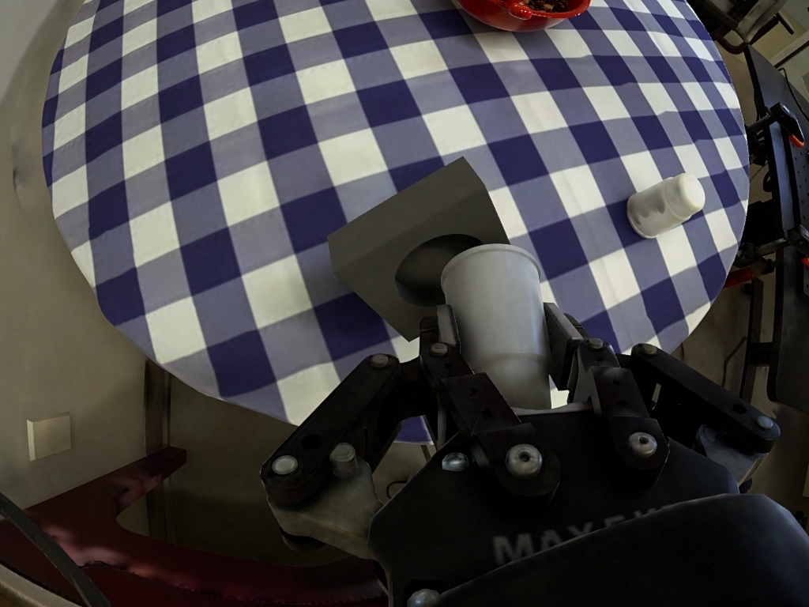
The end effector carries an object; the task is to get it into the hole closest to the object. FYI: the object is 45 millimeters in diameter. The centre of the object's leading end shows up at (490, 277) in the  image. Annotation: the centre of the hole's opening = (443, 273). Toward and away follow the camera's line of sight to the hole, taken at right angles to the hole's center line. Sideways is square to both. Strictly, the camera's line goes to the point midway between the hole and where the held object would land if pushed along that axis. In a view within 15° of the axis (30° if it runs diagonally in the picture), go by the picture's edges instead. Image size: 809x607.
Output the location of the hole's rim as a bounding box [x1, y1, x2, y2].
[394, 233, 489, 306]
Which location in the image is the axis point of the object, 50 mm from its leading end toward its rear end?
(503, 380)
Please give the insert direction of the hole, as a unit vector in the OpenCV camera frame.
[-0.24, -0.74, 0.62]
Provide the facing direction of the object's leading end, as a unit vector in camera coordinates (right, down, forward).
[0.01, -0.82, 0.57]
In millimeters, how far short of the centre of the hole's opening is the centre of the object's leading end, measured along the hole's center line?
15.9 mm
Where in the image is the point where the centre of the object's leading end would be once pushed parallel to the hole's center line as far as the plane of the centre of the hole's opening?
(477, 254)
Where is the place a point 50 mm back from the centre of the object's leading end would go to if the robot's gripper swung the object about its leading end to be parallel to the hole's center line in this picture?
(538, 370)
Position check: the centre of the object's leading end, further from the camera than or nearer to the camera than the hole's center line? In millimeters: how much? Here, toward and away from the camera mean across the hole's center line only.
nearer, 1.3 mm
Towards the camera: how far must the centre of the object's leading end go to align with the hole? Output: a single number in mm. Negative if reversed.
-1.3
